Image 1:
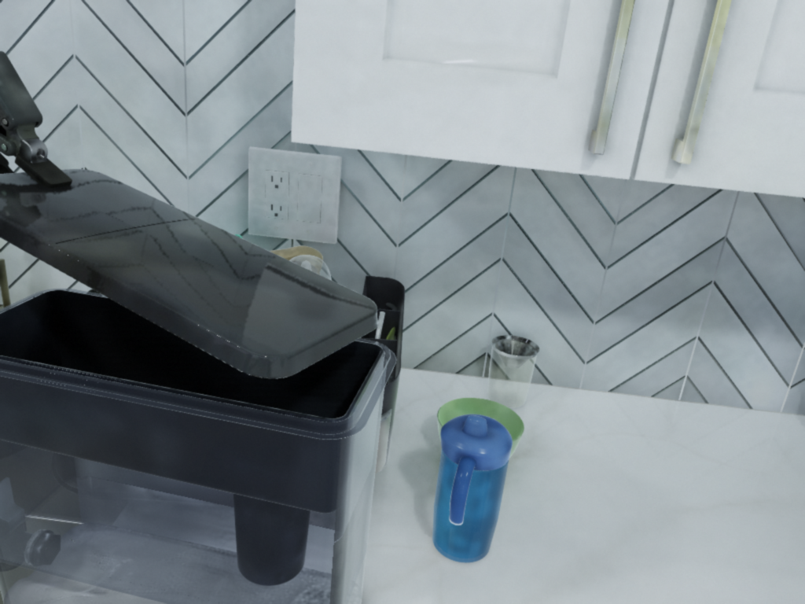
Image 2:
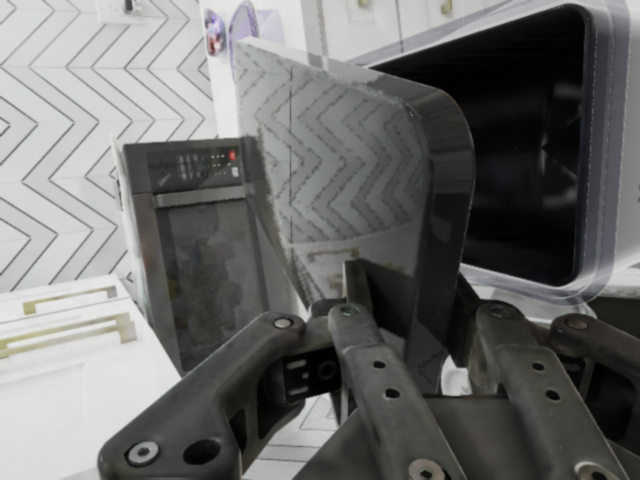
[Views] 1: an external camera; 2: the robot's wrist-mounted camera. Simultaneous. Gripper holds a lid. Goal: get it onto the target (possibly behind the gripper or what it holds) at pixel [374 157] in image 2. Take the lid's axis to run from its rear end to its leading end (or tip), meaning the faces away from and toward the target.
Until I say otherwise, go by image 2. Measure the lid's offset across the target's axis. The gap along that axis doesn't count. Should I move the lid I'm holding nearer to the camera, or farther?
I should move it farther.
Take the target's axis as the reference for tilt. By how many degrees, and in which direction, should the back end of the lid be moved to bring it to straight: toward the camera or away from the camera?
10°, toward the camera
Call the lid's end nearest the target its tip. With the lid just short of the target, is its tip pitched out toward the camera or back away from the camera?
Out toward the camera
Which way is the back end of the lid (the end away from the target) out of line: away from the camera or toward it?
Away from the camera
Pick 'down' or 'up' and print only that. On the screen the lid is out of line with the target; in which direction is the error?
down
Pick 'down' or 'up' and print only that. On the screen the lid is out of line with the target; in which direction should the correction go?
up
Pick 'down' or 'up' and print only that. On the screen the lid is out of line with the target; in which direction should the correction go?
up
